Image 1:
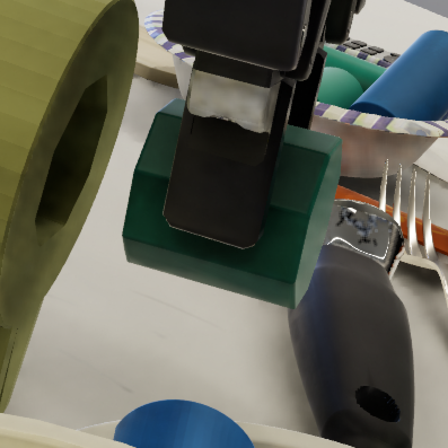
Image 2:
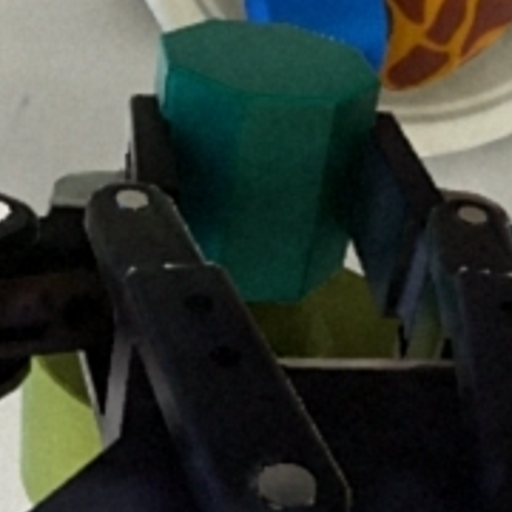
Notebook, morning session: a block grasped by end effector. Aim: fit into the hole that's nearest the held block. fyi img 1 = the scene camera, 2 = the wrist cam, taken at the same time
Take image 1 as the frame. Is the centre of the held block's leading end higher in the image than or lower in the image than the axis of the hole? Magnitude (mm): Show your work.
Leading end at x=148, y=181, hole at x=72, y=163
Gap along the axis ≈ 18.3 mm
Pushed straight in, it lands at x=75, y=154
Its miss has a component of 9.3 px up in the image
Scale that way ≈ 4.31 px/mm
Offset = 9.3 / 4.31 = 2.2 mm
Answer: higher, 2.2 mm
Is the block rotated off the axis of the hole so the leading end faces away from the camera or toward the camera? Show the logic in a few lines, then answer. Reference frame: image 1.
If it were straight, the block would be seen about 80° from end-on
It's seen about 78° from end-on
Its back end leans 80 - 78 = 2° toward the camera, so its leading end points away from the camera
Answer: away
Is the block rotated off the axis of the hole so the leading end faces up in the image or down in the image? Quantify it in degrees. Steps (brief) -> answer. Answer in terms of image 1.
Leading end at x=148, y=181
30 mm back along its center line: x=275, y=215
If it were straight, that would be at x=272, y=227
The difference has a component of 12.1 px up in the image
At about 4.45 px/mm, that's 12.1 / 4.45 = 2.7 mm
Its back end leans asin(2.7 / 30) = 5° that way, so its leading end points down in the image
Answer: down, 5 deg
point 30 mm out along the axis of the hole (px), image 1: x=193, y=208
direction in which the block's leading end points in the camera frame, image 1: [-0.93, -0.24, 0.26]
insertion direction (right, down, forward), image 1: [-0.92, -0.33, 0.23]
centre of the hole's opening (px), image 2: x=227, y=321
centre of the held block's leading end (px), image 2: x=239, y=246
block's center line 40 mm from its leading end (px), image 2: x=270, y=53
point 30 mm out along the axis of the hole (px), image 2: x=246, y=187
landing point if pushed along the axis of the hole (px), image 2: x=228, y=326
